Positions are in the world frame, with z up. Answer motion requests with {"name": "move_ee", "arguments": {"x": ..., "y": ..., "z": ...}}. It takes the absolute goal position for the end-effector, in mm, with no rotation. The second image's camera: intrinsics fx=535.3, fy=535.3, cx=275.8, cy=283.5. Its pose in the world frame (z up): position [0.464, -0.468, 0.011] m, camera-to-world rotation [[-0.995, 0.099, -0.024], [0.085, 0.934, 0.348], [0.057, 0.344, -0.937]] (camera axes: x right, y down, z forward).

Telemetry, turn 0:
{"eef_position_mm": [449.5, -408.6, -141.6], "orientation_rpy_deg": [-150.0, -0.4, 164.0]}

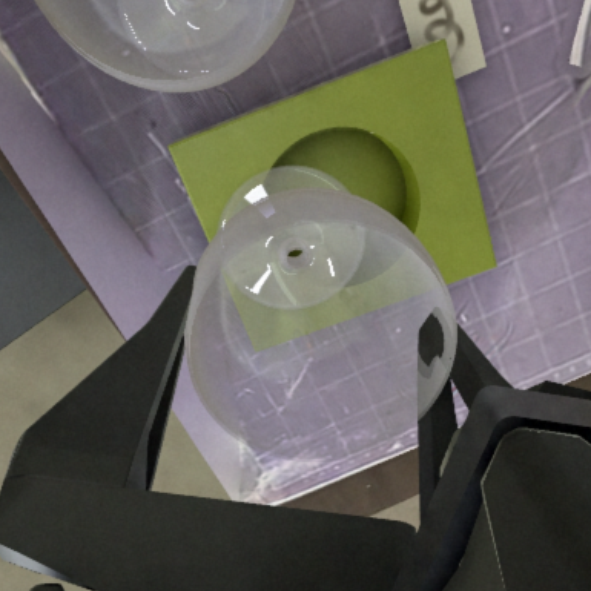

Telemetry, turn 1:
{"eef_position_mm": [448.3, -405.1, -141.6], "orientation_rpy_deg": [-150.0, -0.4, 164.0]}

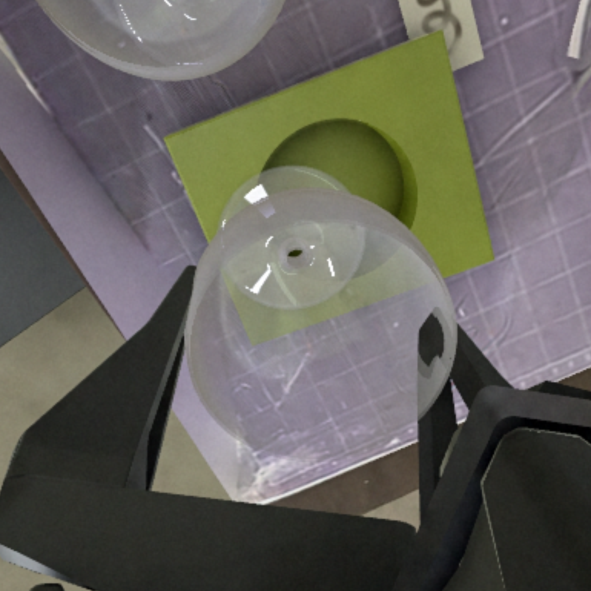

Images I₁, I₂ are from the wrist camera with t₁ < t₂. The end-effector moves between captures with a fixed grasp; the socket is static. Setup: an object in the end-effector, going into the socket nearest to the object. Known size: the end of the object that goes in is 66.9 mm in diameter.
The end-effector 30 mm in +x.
{"name": "move_ee", "arguments": {"x": 478.3, "y": -405.1, "z": -141.6}}
